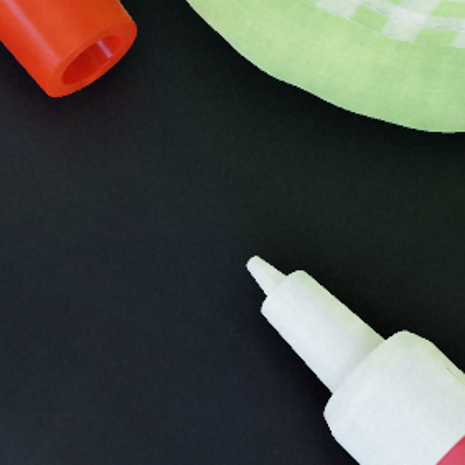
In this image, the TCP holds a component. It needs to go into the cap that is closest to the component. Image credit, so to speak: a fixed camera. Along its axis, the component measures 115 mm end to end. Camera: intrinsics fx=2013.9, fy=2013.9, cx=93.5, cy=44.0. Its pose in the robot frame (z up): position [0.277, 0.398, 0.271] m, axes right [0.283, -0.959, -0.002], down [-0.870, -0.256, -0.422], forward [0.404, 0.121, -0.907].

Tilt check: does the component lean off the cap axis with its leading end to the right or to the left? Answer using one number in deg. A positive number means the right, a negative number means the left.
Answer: -7.3

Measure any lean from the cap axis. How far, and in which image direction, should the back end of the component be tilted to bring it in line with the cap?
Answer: 7.3° to the left
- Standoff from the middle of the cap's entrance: 36.9 mm
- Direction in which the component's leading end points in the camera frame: [-0.66, -0.63, 0.41]
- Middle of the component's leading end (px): (250, 260)

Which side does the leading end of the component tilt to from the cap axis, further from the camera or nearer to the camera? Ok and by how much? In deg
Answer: 4.2 degrees further

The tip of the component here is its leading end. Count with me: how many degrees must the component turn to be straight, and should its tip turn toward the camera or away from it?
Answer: 4.2 degrees, toward the camera.

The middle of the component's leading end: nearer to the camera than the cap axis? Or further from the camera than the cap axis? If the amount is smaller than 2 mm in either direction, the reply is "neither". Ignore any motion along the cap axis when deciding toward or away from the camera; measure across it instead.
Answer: neither

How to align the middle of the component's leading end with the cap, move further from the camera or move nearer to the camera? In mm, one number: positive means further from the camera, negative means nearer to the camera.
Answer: -0.7
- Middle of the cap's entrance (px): (92, 60)

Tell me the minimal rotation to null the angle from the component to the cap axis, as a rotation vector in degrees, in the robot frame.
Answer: [5, -4, -6]
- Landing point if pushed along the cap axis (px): (94, 60)
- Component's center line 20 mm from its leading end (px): (354, 362)

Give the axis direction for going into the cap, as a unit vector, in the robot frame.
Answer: [0.62, 0.79, 0.00]

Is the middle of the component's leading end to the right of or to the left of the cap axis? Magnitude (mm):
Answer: 0.2 mm right

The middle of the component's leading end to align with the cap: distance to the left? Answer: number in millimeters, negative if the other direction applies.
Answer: 0.2
